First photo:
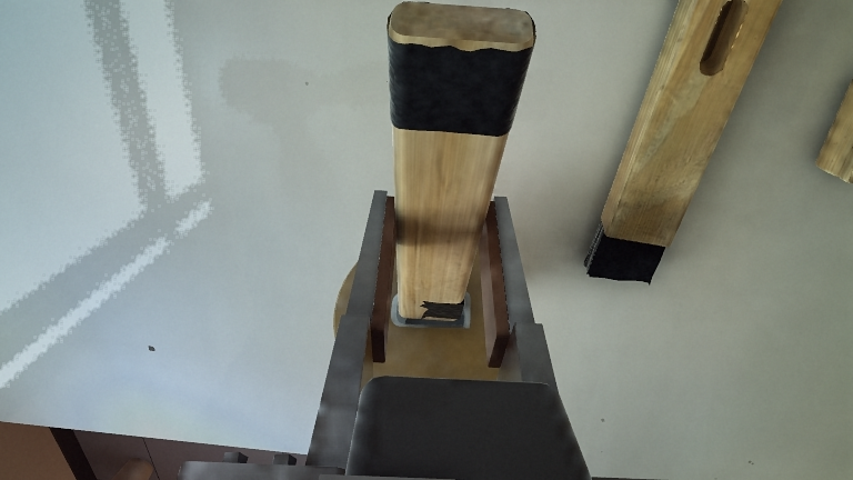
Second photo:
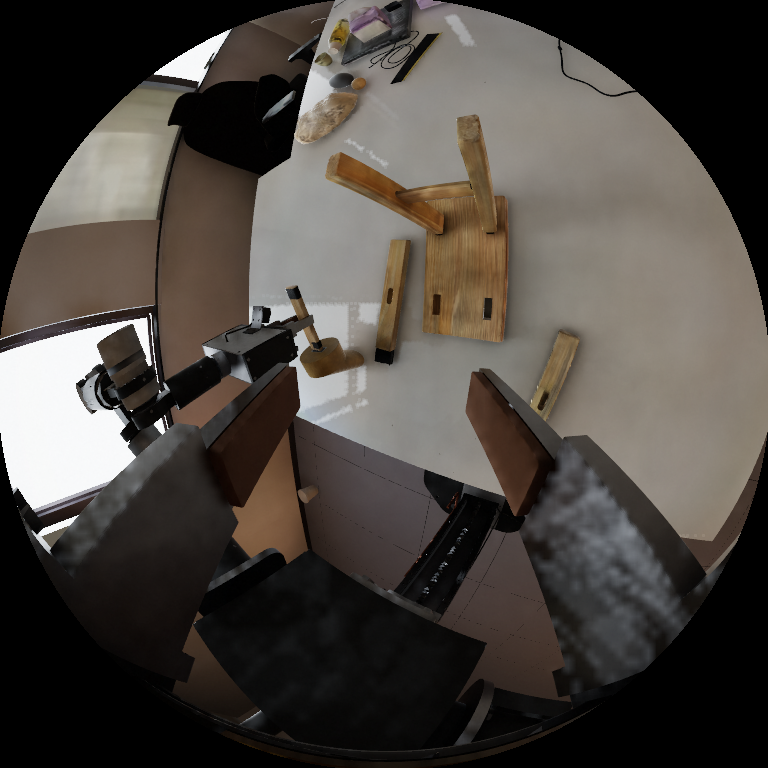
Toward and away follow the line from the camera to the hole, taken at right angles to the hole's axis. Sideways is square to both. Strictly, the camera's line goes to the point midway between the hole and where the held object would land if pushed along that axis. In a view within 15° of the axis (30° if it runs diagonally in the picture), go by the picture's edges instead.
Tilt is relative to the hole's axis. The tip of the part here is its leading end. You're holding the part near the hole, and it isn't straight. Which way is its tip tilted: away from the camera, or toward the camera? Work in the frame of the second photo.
away

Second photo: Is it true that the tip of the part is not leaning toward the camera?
Yes

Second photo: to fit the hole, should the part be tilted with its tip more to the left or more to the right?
right

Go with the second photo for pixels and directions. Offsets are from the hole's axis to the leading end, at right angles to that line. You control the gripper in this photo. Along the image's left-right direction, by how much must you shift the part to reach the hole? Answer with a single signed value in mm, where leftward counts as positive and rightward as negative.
-1 mm

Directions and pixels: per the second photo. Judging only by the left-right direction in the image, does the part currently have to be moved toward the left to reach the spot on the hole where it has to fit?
No
